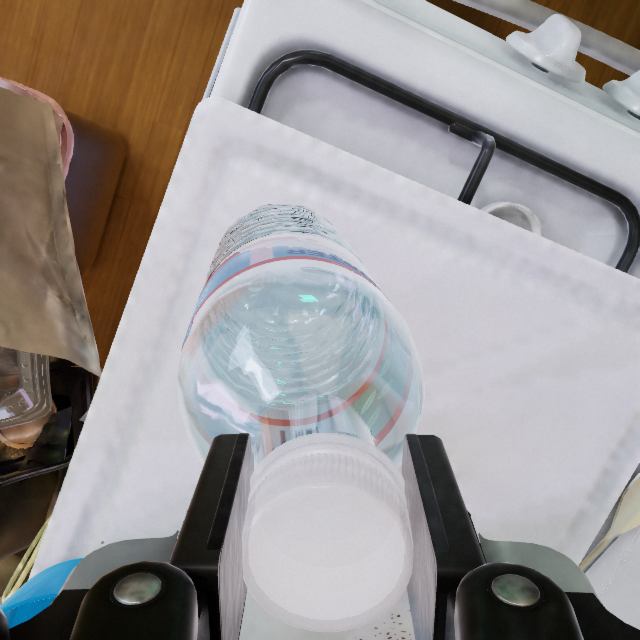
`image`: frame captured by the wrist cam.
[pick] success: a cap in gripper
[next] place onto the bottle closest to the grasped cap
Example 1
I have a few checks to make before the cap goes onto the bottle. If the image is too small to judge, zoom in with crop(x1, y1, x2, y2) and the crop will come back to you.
crop(200, 380, 450, 630)
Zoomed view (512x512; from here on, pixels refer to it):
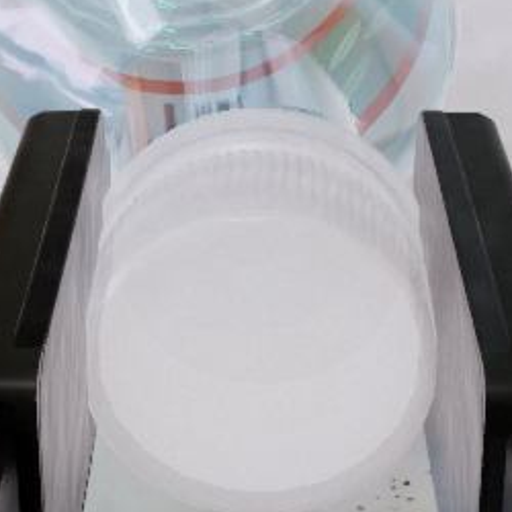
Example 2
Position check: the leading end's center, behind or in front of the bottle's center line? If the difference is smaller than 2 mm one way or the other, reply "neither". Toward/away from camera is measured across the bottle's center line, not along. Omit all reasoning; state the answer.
neither
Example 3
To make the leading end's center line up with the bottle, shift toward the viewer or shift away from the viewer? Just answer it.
away
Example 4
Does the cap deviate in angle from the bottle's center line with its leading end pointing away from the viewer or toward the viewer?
away
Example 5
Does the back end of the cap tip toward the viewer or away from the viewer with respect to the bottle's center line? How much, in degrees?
2° toward
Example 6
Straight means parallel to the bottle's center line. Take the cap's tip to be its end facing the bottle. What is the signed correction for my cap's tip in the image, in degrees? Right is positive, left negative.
-7°
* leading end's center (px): (260, 261)
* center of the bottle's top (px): (247, 224)
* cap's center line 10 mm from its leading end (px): (258, 333)
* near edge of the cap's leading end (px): (231, 108)
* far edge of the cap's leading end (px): (287, 405)
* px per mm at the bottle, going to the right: 11.1
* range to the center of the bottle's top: 12.4 cm
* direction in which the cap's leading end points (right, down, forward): [0.02, -0.27, 0.96]
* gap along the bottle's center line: 8.6 mm
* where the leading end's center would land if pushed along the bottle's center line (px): (249, 208)
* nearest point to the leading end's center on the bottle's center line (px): (257, 278)
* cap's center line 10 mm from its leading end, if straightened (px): (274, 334)
